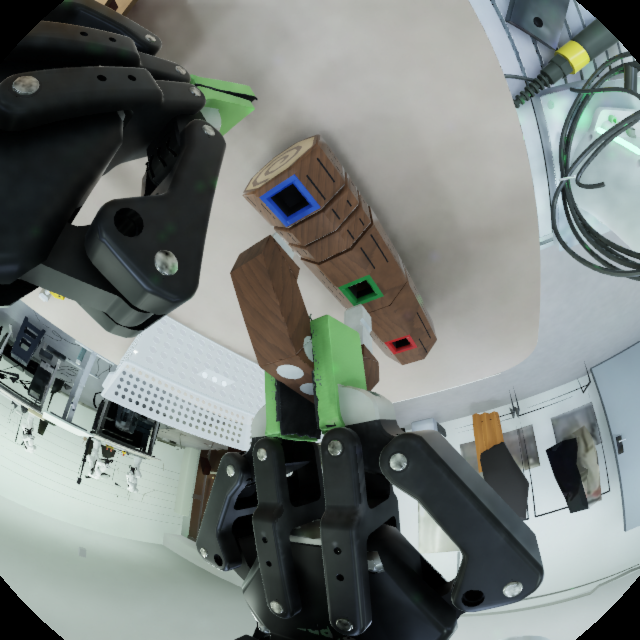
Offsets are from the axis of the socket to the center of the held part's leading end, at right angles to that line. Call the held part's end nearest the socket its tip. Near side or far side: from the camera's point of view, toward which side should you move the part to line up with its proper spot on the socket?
Near side
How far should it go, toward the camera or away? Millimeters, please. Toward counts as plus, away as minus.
+4.9 mm
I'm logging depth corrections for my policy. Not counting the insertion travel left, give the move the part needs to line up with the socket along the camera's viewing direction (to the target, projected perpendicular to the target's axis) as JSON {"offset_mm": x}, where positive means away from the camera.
{"offset_mm": -4.9}
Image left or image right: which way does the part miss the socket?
Image left
